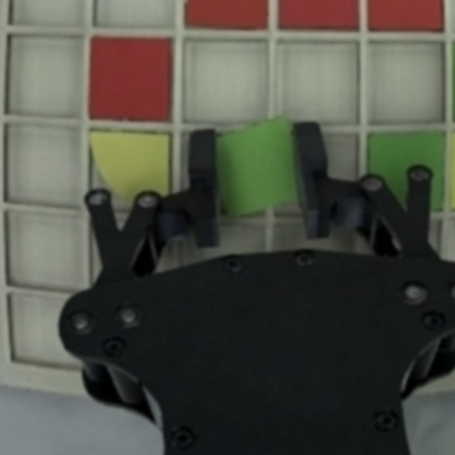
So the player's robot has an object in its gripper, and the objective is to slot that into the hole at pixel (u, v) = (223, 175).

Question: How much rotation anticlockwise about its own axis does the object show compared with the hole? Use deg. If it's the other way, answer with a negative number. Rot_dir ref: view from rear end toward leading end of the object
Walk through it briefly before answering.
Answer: Across its leading end, its midline runs from [217, 178] to [296, 154]
Matched to the hole, that would run from [215, 166] to [298, 166]
So it's rolled about 18° anticlockwise
Answer: +18

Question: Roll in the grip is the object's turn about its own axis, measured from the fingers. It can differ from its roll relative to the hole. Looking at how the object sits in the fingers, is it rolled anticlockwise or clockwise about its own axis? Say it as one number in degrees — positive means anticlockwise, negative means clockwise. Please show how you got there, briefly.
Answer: Across its leading end, its midline runs from [217, 178] to [296, 154]
Square in the fingers, that would run from [215, 169] to [298, 163]
So it's rolled about 13° anticlockwise
Answer: +13

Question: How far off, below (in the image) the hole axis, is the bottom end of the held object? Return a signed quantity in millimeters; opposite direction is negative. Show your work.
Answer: Leading end at [256, 166], hole at [223, 175]
Gap along the axis ≈ 0.4 mm
Pushed straight in, it lands at [256, 166]
Its miss has a component of 9.0 px toward the top of the picture
Scale that way ≈ 3.15 px/mm
Offset = 9.0 / 3.15 = 2.9 mm
Answer: -2.9

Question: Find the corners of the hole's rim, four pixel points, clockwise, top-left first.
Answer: [181, 132], [267, 133], [265, 217], [180, 216]

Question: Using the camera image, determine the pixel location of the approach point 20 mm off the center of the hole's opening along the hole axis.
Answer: [223, 185]

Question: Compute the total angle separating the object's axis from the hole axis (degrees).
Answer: 1°
